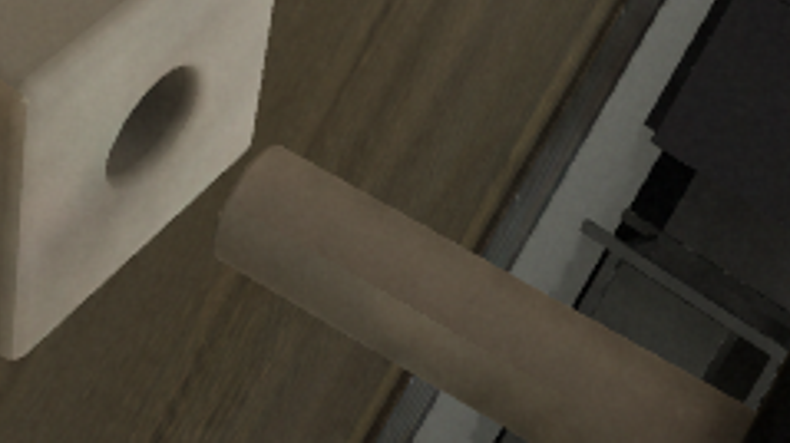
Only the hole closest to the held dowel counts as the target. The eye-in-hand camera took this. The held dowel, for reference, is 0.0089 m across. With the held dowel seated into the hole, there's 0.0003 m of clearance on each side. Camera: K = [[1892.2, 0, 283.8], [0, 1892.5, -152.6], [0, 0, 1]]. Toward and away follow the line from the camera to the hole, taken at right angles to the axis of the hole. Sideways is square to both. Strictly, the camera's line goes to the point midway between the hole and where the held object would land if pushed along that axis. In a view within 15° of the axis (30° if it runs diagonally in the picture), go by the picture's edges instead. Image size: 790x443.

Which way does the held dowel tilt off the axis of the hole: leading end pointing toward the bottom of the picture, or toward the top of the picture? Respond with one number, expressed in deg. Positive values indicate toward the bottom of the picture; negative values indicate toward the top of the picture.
5
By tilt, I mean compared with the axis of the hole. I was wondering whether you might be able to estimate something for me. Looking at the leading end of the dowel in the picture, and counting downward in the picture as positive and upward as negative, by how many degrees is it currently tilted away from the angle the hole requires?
+5°
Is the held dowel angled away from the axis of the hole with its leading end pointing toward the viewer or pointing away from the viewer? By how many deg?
3° toward
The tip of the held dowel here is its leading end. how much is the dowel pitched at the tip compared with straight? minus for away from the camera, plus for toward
+3°
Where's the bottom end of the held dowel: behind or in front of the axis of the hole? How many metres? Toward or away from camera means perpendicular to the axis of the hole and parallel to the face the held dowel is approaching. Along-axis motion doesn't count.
0.003 m in front
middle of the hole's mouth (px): (157, 129)
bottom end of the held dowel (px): (244, 199)
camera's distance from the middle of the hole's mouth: 14.1 cm
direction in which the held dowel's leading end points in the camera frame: [-0.84, -0.42, 0.34]
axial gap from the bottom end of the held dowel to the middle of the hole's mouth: 0.010 m
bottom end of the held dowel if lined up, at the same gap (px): (261, 202)
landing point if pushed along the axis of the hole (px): (138, 124)
